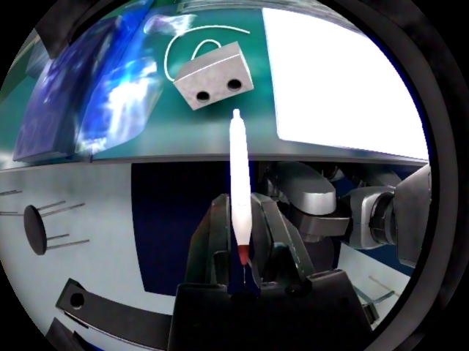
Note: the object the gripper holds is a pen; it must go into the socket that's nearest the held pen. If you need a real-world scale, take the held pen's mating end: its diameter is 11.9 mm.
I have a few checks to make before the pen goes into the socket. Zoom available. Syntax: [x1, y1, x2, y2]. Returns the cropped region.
[200, 60, 300, 160]
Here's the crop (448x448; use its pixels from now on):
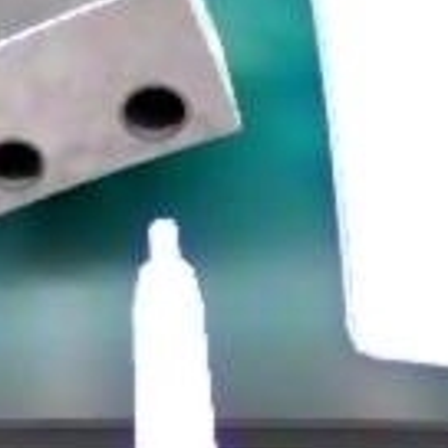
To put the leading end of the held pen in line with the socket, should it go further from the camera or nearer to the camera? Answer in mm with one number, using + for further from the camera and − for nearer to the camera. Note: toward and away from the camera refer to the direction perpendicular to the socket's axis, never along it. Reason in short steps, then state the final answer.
Leading end at (163,229), socket at (154,112)
Gap along the axis ≈ 37.3 mm
Pushed straight in, it lands at (156,133)
Its miss has a component of 20.9 px further from the camera
Scale that way ≈ 3.66 px/mm
Offset = 20.9 / 3.66 = 5.7 mm
Answer: -5.7
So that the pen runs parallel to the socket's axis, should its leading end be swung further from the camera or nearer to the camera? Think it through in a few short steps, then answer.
Leading end at (163,229)
30 mm back along its center line: (169,342)
If it were straight, that would be at (170,337)
The difference has a component of 4.9 px further from the camera
At about 4.09 px/mm, that's 4.9 / 4.09 = 1.2 mm
Its back end leans asin(1.2 / 30) = 2° that way, so its leading end points nearer to the camera
Answer: Further
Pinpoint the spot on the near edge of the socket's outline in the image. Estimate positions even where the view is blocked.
(152,87)
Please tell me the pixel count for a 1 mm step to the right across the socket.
4.5
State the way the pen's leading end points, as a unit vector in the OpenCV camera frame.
[-0.03, -0.88, 0.48]
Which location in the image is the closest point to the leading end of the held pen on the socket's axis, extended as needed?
(160,205)
